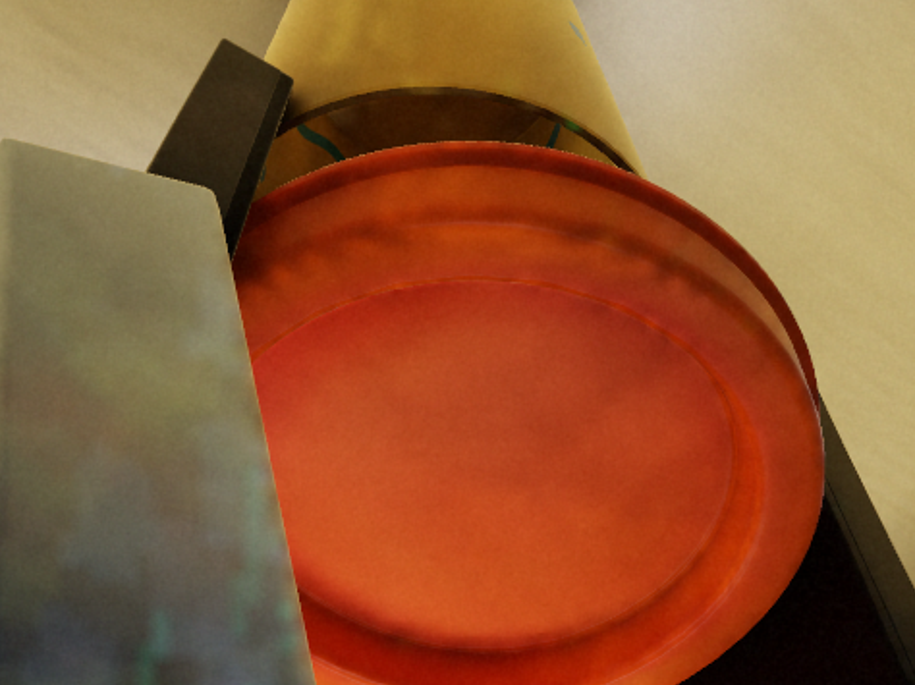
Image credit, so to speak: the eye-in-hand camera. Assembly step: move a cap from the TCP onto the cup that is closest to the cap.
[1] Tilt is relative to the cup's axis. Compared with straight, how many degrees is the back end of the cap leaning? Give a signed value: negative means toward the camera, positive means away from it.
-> -5°
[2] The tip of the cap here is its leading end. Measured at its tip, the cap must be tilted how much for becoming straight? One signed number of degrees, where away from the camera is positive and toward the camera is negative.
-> -5°
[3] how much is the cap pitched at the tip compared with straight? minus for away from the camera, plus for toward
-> -5°
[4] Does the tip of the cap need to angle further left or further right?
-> Further left
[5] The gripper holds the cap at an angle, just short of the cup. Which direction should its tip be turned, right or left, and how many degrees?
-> Left, 3 degrees
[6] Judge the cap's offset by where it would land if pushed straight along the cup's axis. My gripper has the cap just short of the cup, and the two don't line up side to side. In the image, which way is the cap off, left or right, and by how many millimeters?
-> Right, 2.0 mm
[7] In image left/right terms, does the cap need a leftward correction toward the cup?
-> Yes
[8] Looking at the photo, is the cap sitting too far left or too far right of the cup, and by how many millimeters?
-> Too far right, 2.0 mm
